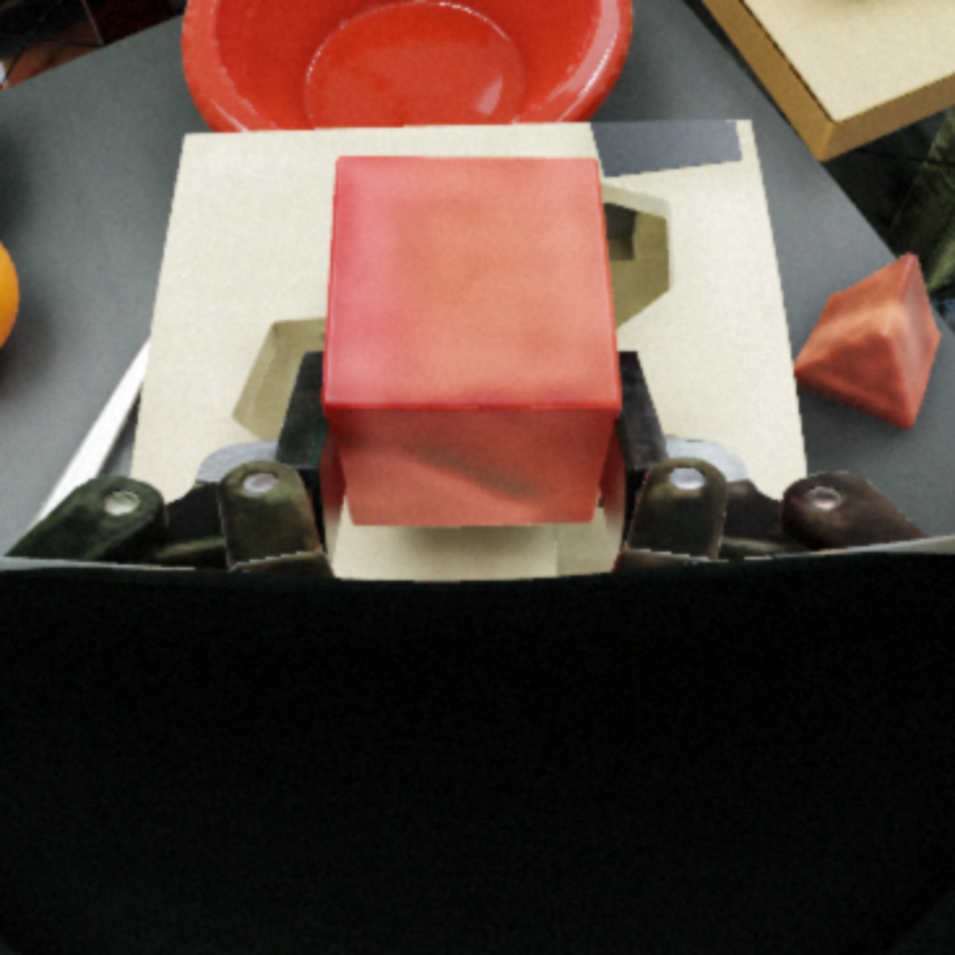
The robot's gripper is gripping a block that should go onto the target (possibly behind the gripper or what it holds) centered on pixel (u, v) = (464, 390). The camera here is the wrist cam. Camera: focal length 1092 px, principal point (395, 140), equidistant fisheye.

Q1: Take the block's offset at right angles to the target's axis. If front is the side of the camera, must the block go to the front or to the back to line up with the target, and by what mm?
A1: To the back, 11.2 mm.
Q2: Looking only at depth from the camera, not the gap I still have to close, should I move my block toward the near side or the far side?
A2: Toward the far side.
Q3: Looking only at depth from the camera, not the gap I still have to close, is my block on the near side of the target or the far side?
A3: It's on the near side.
